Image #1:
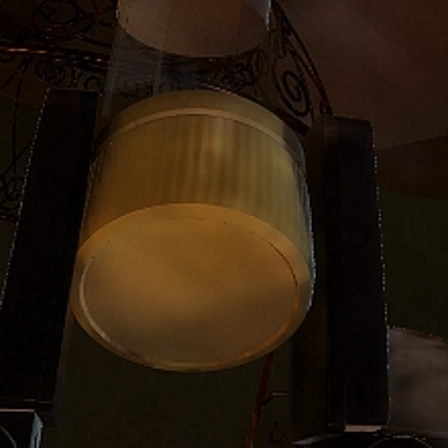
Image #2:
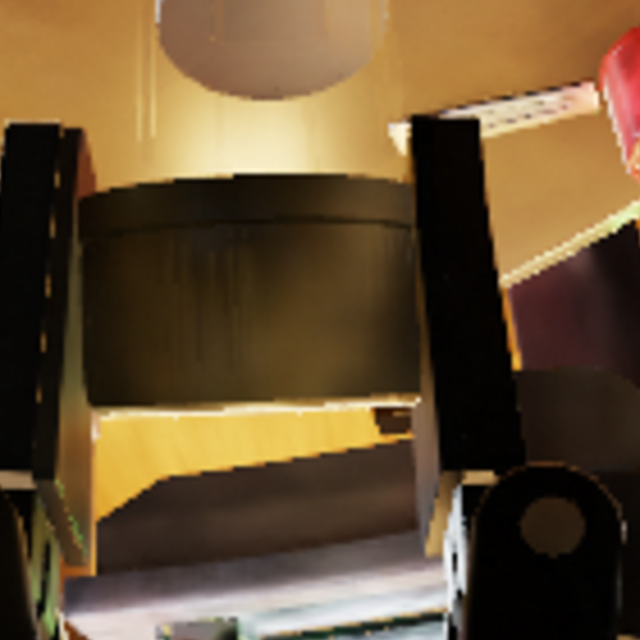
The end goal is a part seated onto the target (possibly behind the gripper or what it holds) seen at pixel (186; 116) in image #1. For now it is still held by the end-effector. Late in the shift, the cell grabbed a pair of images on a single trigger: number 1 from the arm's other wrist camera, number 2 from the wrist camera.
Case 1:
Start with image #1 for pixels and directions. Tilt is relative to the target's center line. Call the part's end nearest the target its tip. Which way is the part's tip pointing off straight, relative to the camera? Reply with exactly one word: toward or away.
away
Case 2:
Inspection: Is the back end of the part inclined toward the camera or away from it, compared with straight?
The back end is inclined 27.1° toward the camera.
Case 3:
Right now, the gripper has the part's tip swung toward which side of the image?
Left
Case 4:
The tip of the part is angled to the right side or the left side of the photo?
It is angled to the left side.
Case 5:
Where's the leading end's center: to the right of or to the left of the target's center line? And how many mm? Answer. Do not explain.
Right, 3 mm
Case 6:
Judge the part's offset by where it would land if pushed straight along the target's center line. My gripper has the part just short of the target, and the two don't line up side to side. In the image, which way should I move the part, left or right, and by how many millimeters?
Left, 3 mm
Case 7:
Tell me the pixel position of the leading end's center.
[196, 177]
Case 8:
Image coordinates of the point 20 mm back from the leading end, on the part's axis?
[189, 298]
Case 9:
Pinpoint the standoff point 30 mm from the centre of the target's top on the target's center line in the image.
[160, 333]
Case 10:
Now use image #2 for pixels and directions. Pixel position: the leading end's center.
[246, 203]
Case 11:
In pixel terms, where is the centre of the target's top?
[269, 129]
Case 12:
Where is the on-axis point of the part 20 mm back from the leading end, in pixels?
[256, 410]
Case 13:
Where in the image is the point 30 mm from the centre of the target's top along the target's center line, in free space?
[286, 391]
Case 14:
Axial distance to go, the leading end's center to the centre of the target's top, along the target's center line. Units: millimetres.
9 mm
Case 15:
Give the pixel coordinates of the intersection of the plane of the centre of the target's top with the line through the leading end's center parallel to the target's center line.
[243, 131]
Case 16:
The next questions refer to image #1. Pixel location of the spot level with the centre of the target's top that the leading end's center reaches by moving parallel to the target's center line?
[203, 118]
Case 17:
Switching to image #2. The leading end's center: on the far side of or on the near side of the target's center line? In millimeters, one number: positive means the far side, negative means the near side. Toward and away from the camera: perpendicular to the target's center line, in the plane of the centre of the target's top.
0
